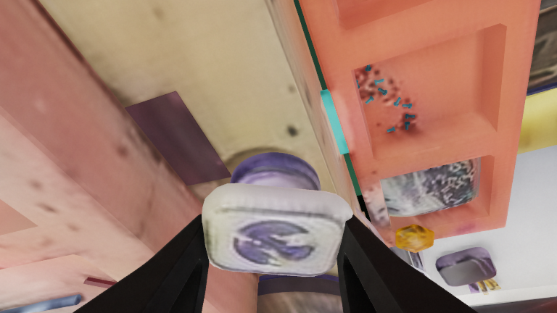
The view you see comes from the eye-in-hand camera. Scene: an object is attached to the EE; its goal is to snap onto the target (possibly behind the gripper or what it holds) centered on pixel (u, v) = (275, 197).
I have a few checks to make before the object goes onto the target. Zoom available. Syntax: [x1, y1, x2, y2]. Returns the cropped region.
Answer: [200, 93, 420, 313]
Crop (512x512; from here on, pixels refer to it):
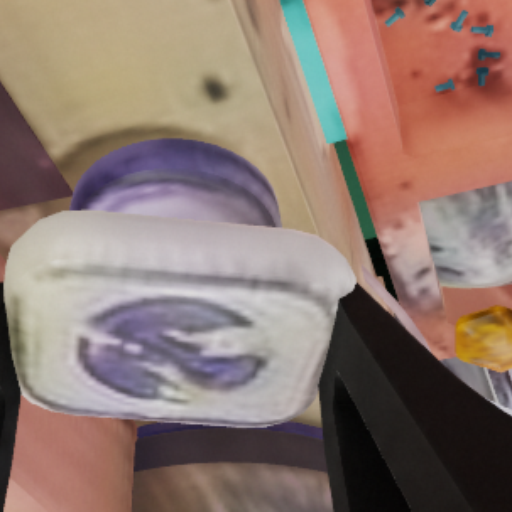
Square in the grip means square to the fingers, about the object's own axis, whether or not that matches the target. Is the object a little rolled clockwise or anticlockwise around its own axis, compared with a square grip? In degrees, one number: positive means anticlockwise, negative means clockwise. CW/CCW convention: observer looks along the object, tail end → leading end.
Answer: -7
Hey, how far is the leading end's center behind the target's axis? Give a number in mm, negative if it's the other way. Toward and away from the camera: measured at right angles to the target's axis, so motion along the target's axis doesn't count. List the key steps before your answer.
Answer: Leading end at (174, 297), target at (175, 244)
Gap along the axis ≈ 13.1 mm
Pushed straight on, it lands at (175, 230)
Its miss has a component of 14.4 px toward the viewer
Scale that way ≈ 3.96 px/mm
Offset = 14.4 / 3.96 = 3.6 mm
Final answer: -3.6
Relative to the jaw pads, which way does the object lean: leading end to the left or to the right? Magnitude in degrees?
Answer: 0°
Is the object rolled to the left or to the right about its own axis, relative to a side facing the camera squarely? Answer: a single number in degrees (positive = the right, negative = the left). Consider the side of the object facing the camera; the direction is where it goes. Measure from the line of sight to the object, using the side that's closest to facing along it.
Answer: 6
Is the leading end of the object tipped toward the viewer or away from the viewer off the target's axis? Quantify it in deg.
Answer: 1° away
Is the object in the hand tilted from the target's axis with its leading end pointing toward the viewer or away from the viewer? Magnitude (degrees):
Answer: 1° away
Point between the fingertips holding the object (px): (169, 307)
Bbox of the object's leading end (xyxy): [23, 195, 354, 376]
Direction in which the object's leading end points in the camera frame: [0.01, -0.67, 0.74]
